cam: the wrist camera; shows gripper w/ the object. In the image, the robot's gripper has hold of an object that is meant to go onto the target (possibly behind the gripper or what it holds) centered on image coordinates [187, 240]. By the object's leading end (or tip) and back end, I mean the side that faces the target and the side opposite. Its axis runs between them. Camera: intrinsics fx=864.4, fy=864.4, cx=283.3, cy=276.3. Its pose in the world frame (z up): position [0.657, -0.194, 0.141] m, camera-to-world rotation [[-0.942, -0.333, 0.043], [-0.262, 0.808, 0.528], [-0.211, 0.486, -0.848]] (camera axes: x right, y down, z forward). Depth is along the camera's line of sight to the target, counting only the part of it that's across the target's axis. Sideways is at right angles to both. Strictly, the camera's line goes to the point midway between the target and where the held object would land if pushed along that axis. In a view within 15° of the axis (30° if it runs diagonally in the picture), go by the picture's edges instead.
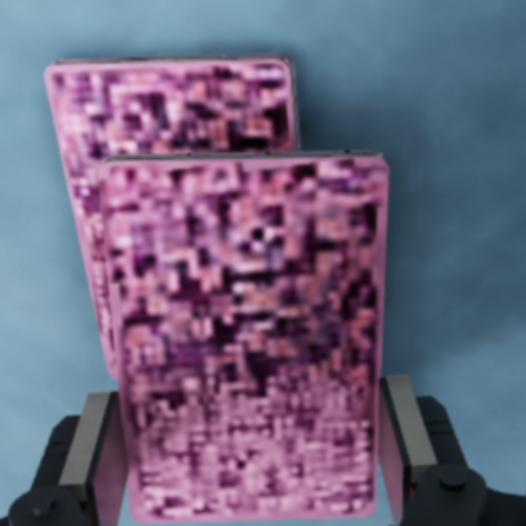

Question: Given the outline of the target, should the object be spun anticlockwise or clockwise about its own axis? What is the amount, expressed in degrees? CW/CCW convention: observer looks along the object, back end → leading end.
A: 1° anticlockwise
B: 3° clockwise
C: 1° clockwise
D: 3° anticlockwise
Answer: D
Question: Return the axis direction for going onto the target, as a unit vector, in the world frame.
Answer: [0.00, 0.00, -1.00]
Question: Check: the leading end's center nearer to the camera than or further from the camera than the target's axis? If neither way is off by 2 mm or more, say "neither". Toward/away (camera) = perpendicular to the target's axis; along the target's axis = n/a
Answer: neither
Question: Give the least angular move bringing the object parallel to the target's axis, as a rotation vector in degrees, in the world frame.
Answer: [-11, 12, 0]
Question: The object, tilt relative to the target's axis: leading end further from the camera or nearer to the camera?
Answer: further
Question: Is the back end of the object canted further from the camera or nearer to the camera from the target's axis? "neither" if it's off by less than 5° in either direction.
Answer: nearer
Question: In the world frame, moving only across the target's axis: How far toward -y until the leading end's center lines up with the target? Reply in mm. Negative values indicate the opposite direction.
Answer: 5.5
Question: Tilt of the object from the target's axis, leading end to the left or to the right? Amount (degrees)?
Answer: 9° left
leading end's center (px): [249, 344]
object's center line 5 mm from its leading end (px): [249, 354]
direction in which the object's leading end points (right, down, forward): [-0.03, -0.39, 0.92]
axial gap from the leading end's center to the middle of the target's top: 24.6 mm
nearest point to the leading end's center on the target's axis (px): [154, 289]
